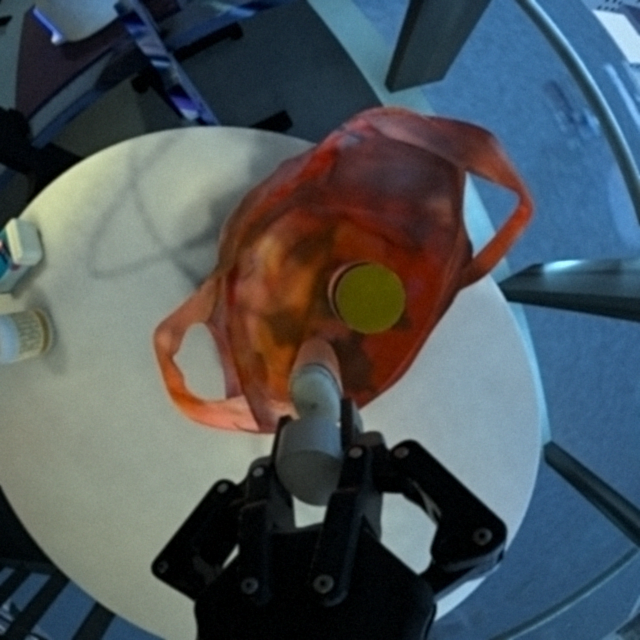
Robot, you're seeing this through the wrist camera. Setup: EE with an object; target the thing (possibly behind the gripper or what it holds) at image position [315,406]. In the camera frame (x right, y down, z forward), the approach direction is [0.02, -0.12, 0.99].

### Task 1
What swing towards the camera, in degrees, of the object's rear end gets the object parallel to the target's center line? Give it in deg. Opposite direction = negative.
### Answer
16

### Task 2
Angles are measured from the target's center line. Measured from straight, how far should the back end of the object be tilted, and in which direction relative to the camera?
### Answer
16°, toward the camera

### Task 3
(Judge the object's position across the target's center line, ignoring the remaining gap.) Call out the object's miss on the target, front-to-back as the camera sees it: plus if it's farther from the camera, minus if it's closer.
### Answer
+8 mm

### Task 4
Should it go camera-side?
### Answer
Yes.

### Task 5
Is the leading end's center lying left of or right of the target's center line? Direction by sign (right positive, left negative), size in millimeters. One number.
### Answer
3

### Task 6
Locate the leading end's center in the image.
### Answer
(317, 449)

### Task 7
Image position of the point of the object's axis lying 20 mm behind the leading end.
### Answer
(316, 480)

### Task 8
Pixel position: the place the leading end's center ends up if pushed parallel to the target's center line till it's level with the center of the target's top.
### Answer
(319, 419)
